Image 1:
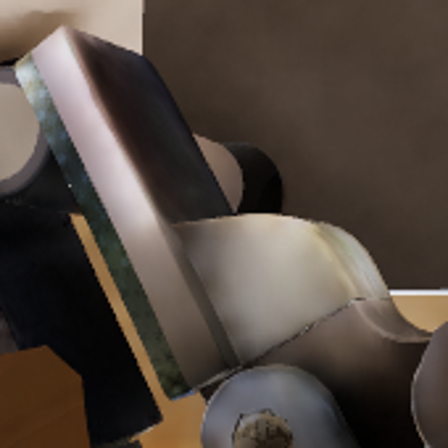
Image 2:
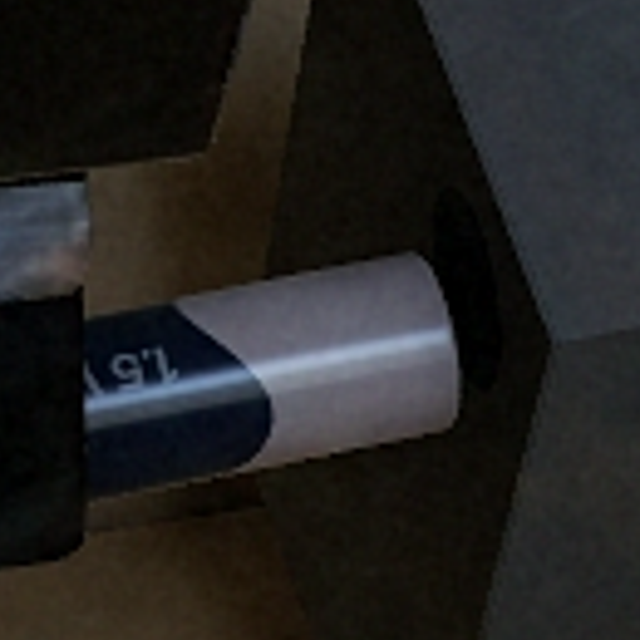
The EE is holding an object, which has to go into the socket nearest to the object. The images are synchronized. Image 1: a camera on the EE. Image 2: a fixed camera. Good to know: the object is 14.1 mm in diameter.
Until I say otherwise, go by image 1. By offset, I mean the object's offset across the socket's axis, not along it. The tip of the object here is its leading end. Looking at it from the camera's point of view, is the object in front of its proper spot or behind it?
behind
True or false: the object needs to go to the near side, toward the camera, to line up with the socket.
True
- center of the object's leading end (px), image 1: (203, 188)
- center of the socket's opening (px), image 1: (231, 196)
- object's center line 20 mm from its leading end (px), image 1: (138, 170)
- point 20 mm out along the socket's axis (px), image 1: (170, 182)
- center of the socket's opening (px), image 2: (465, 288)
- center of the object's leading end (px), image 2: (447, 336)
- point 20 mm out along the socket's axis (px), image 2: (221, 334)
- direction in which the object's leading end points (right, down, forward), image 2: [0.95, -0.20, 0.25]
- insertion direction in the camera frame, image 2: [0.95, -0.18, 0.26]
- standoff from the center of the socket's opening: 2.5 mm
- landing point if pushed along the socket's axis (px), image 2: (477, 331)
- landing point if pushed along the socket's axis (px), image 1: (210, 190)
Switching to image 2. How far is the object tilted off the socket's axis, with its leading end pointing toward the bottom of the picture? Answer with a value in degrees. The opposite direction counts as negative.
-1
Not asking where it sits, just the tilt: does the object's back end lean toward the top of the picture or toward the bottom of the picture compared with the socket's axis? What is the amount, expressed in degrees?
down, 1°
